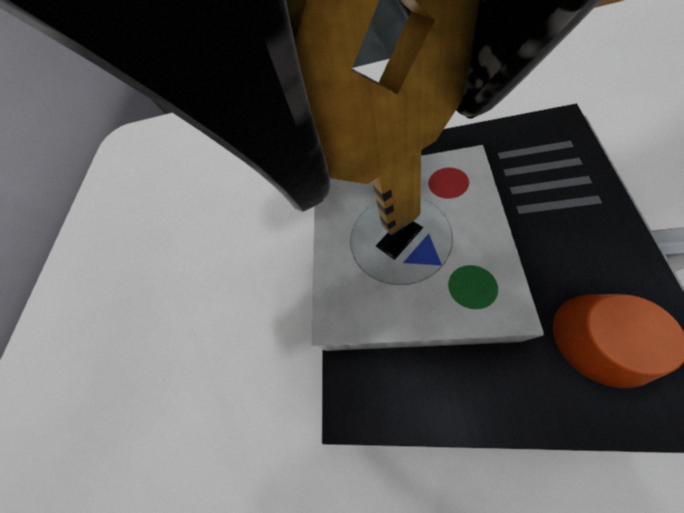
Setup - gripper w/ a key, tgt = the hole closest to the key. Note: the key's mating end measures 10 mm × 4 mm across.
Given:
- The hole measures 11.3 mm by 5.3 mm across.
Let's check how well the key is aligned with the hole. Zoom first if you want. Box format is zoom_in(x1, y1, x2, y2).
zoom_in(290, 80, 480, 270)
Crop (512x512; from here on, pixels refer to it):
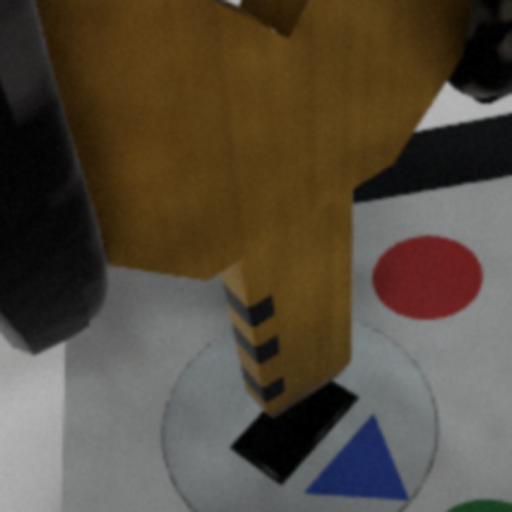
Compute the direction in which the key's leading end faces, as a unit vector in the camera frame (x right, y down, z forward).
[0.25, 0.46, 0.85]
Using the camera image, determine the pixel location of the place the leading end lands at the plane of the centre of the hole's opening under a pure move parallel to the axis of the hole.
[301, 425]
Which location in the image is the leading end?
[300, 391]
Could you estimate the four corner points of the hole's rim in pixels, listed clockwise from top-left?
[306, 371], [350, 398], [280, 477], [237, 446]
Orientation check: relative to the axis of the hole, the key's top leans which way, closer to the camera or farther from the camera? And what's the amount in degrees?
Farther, 4°
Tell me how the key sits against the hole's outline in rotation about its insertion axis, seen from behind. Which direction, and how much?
Clockwise, 15 degrees
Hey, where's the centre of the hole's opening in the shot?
[294, 422]
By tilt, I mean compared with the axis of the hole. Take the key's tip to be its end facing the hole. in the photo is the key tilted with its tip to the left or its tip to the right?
right
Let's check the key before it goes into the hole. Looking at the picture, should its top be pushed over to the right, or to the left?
Right
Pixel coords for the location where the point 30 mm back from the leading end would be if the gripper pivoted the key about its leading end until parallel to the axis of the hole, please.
[289, 157]
